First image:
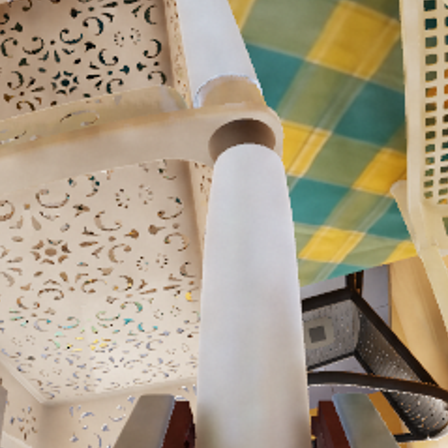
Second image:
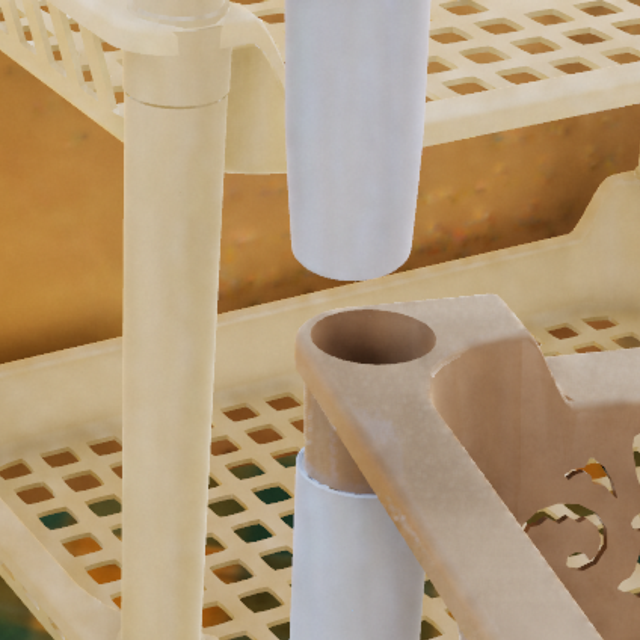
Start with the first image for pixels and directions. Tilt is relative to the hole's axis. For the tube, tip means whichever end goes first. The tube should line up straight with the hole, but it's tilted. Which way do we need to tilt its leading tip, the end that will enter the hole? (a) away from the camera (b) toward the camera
b
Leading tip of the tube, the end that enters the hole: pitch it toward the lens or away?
Toward the lens
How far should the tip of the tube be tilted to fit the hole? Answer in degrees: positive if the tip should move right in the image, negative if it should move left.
-8.1°
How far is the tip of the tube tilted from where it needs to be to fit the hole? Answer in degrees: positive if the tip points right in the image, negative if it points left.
+8.1°
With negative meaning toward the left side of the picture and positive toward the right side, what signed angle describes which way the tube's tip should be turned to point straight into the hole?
-8.1°
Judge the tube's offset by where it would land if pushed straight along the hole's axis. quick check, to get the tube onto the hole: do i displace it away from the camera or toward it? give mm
away from the camera, 3.9 mm
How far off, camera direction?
3.9 mm too close to the camera.
